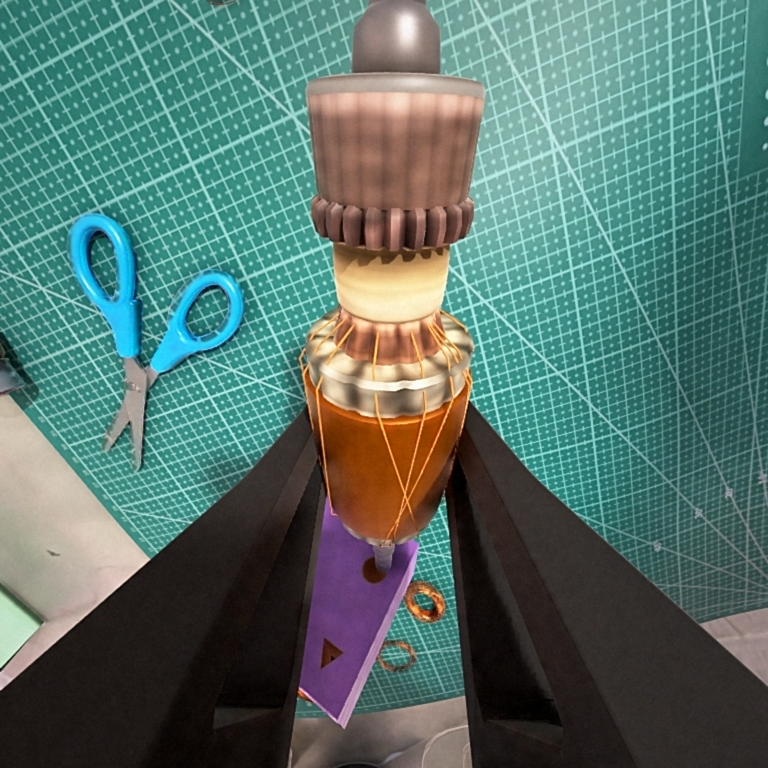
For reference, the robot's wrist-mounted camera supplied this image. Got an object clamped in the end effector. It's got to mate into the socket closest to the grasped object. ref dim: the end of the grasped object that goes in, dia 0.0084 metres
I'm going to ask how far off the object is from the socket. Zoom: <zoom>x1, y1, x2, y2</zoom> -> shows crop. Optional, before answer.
<zoom>340, 520, 440, 620</zoom>
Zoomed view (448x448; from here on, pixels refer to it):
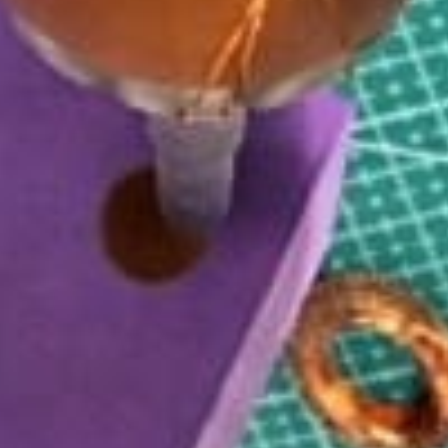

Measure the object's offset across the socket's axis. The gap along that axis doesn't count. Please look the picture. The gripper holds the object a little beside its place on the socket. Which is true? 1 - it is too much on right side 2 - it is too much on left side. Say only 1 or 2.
1

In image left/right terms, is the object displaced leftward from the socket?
No

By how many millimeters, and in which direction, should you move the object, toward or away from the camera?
1.7 mm toward the camera

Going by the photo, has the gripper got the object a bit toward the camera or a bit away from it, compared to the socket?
A bit away from the camera, 1.7 mm.

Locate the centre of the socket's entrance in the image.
(153, 223)

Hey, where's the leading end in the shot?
(194, 200)

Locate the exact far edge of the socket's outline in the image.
(154, 167)

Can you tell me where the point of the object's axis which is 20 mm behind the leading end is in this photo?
(196, 104)

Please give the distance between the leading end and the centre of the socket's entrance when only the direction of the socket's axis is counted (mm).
0.6

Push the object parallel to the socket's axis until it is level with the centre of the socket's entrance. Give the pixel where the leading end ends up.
(194, 202)

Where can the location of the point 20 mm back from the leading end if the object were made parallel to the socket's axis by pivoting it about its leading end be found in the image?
(197, 99)
